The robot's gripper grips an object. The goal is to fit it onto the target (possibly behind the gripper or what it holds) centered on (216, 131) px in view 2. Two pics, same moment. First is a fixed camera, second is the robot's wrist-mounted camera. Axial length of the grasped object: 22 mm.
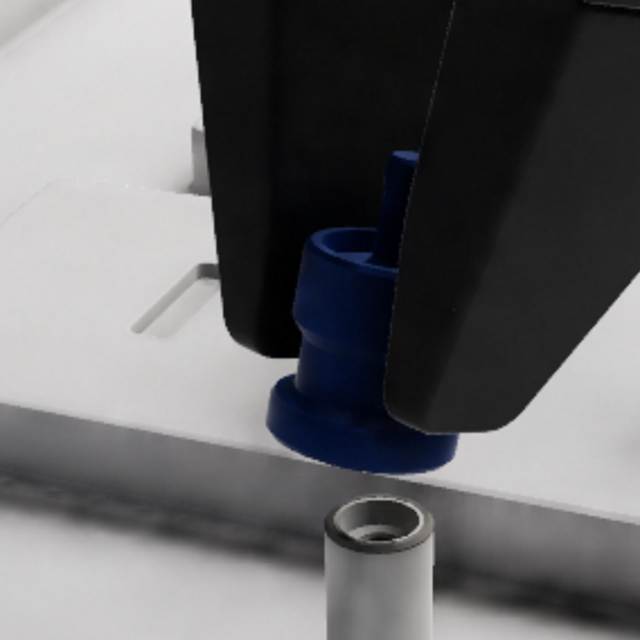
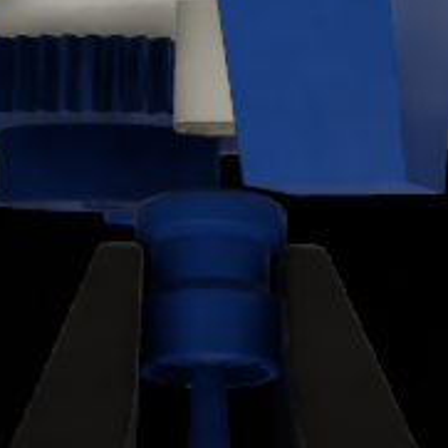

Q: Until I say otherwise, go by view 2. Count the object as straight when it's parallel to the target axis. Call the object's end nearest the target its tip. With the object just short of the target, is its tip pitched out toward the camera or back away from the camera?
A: Back away from the camera

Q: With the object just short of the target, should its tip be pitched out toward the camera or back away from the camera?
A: Out toward the camera

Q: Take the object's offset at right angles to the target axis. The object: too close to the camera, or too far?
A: Too far

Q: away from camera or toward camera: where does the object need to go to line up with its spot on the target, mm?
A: toward camera, 2 mm
